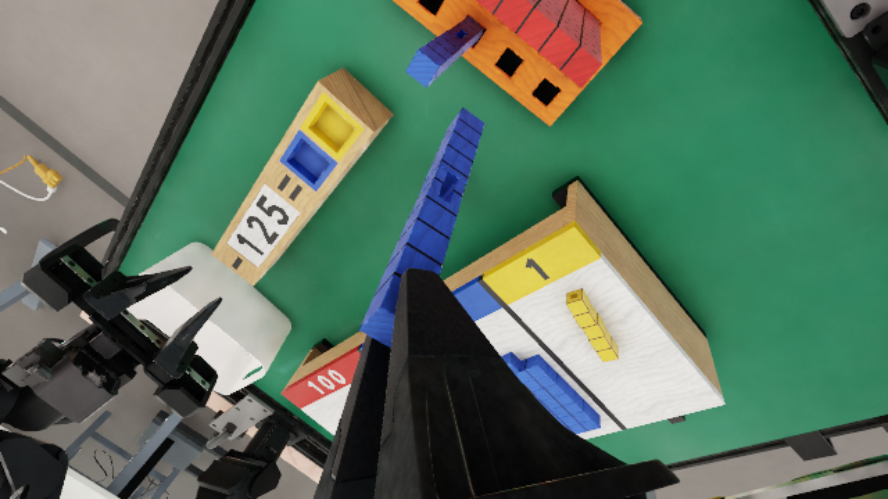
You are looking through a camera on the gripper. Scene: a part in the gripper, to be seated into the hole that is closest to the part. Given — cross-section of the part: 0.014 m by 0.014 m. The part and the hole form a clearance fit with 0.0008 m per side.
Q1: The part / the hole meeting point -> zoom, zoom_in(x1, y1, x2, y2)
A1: zoom_in(380, 0, 590, 210)
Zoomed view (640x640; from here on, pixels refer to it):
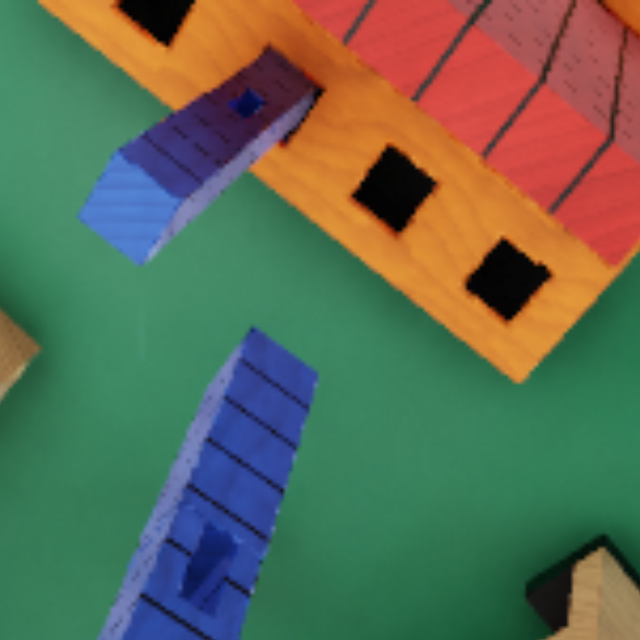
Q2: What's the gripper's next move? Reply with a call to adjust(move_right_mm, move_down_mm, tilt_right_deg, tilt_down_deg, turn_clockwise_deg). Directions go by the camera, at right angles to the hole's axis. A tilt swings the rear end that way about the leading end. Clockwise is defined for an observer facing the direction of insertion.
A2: adjust(1.7, -2.2, -4, -4, -1)
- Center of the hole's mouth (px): (393, 190)
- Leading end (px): (263, 380)
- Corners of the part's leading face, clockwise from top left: (253, 324), (320, 374), (273, 433), (207, 386)
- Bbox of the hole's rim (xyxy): [347, 140, 440, 238]
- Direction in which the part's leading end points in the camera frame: [0.19, -0.63, 0.75]
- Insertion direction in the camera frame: [0.27, -0.56, 0.78]
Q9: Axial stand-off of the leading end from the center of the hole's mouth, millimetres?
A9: Unclear when looking along the axis: about 109 to 146 mm. A look from the side would help.
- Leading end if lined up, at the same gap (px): (273, 369)
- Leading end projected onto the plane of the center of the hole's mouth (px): (385, 199)
